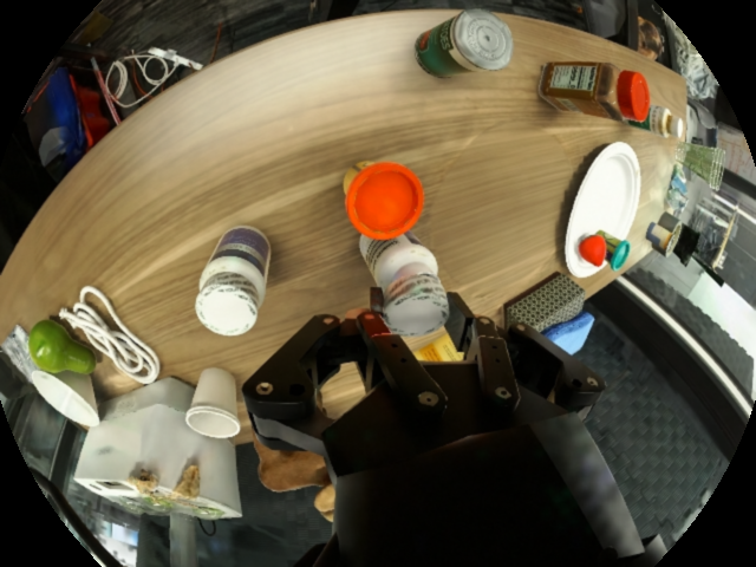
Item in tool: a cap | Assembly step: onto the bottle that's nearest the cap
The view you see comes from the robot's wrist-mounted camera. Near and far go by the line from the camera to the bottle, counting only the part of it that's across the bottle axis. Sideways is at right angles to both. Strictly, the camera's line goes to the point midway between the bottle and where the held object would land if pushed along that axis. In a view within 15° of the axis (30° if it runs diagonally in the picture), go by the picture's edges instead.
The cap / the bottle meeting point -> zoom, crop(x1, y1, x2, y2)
crop(350, 240, 470, 360)
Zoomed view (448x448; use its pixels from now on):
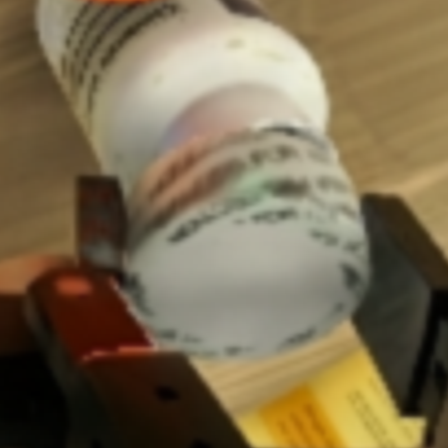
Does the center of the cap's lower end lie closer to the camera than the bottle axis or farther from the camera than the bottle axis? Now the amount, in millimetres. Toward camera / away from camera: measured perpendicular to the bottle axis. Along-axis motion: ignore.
closer, 6.2 mm
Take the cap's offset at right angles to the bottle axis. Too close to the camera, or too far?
Too close.
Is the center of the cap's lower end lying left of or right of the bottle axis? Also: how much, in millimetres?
left, 4.6 mm
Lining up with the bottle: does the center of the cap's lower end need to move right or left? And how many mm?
right, 4.6 mm
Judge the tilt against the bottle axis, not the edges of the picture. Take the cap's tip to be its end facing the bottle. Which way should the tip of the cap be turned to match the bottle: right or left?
Left
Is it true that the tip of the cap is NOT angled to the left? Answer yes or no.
yes
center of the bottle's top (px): [260, 196]
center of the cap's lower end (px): [239, 212]
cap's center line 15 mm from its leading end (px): [248, 280]
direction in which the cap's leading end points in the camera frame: [0.00, -0.67, 0.74]
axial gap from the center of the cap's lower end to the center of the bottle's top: 7.0 mm
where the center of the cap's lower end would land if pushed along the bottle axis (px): [224, 189]
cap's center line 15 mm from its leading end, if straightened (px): [274, 268]
